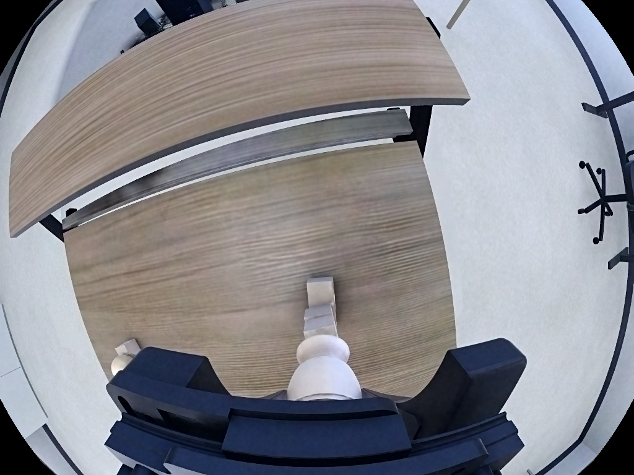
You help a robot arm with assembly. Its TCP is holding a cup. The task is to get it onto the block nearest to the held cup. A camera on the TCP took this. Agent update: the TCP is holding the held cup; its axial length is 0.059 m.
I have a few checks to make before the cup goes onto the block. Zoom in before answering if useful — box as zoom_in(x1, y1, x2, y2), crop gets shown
zoom_in(240, 270, 390, 420)
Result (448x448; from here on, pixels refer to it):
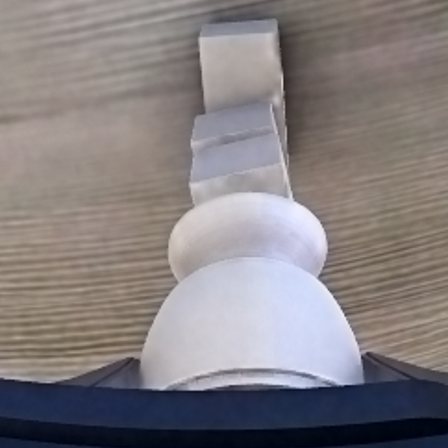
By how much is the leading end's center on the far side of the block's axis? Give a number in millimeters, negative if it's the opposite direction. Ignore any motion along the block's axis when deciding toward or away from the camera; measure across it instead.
-7.4
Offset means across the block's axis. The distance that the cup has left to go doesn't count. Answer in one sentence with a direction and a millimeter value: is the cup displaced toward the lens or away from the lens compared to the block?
It is displaced 7.4 mm toward the lens.
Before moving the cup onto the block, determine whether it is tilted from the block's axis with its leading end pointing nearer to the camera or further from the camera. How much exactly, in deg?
15° nearer
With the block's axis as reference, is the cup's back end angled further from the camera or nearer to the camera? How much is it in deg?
15° further
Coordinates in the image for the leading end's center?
[247, 249]
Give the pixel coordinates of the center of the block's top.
[245, 217]
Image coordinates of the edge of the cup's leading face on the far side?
[250, 300]
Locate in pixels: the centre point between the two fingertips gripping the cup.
[244, 373]
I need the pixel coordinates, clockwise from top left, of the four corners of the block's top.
[186, 185], [281, 163], [302, 246], [211, 266]
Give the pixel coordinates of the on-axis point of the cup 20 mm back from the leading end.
[249, 305]
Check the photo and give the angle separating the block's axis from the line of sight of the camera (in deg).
27
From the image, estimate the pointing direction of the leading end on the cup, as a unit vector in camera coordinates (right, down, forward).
[0.00, -0.29, 0.96]
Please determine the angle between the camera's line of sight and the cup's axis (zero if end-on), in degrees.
44
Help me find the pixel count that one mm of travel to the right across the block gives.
3.3
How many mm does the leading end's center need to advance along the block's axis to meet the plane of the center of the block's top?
34.3 mm
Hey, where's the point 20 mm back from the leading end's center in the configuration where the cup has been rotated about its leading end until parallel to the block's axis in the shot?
[249, 289]
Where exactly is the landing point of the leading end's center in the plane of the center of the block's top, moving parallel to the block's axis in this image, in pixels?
[244, 195]
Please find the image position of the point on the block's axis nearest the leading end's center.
[248, 273]
